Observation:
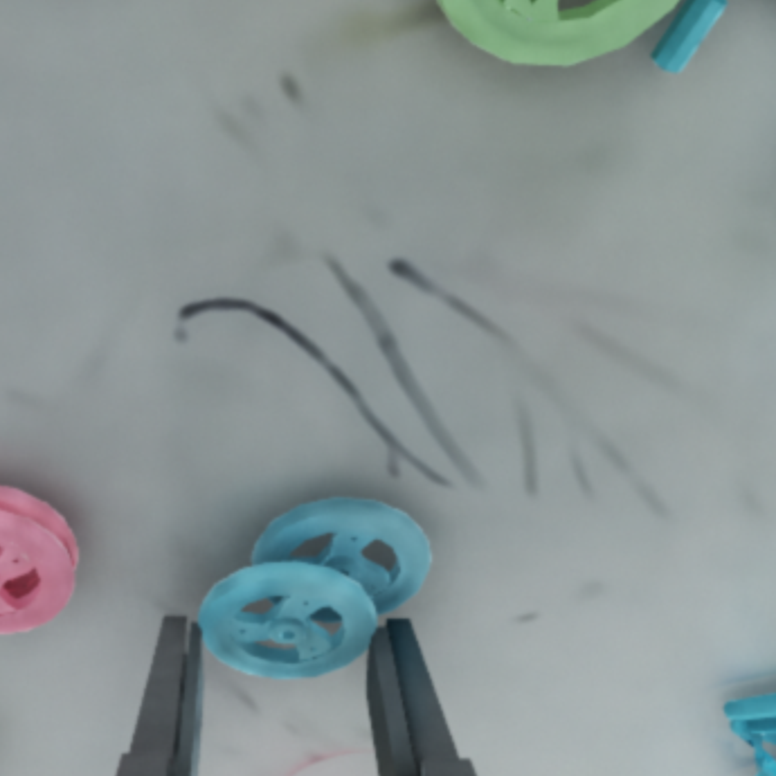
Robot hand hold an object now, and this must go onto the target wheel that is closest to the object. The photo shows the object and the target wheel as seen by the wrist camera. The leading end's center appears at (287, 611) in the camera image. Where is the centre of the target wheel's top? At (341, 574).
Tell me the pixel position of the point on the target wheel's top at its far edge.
(343, 627)
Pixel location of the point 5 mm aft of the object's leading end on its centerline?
(287, 635)
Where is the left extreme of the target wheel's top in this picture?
(252, 579)
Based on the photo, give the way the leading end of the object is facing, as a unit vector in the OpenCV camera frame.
[0.03, -0.71, 0.70]
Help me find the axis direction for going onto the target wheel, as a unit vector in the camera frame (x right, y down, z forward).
[0.01, -0.70, 0.72]
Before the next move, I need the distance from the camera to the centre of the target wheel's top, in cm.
19.3 cm
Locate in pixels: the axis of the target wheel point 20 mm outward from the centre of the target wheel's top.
(349, 674)
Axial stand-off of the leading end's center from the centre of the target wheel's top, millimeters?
2.1 mm
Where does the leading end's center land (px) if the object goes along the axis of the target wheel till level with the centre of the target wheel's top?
(286, 601)
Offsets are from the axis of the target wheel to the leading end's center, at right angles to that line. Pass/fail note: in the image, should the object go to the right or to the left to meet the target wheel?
To the right
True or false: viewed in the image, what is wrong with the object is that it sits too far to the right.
False
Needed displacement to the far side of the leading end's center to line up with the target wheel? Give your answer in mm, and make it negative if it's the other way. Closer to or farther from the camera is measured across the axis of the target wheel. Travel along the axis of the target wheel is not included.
-6.7
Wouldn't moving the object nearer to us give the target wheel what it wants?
Yes
